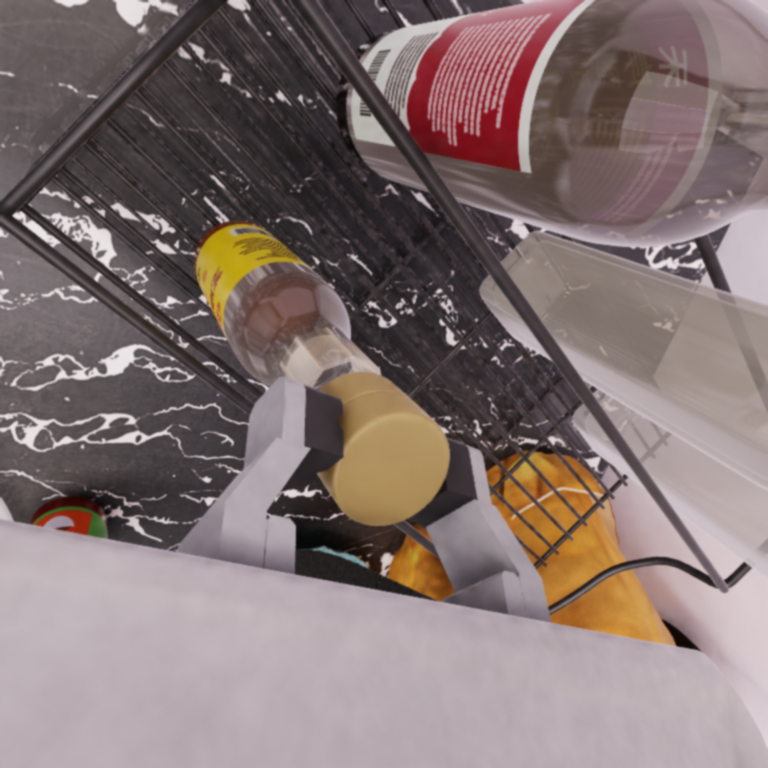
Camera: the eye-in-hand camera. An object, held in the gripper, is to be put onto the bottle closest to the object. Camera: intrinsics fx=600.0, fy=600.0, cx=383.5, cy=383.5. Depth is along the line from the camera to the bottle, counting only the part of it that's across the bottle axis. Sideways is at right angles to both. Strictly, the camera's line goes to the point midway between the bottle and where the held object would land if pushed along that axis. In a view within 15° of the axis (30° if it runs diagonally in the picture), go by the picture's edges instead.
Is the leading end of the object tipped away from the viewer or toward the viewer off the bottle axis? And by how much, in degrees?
Away, 2.7°
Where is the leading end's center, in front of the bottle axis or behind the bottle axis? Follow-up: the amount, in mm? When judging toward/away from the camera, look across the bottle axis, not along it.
Behind, 3.6 mm
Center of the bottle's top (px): [344, 397]
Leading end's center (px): [353, 423]
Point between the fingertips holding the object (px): [371, 422]
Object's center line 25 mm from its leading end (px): [392, 469]
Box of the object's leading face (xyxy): [299, 370, 405, 473]
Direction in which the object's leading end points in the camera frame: [-0.39, -0.36, 0.85]
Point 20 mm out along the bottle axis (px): [372, 433]
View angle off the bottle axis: 32.9°
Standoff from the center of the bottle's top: 7.1 mm
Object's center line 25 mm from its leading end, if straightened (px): [392, 475]
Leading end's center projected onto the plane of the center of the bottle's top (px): [344, 411]
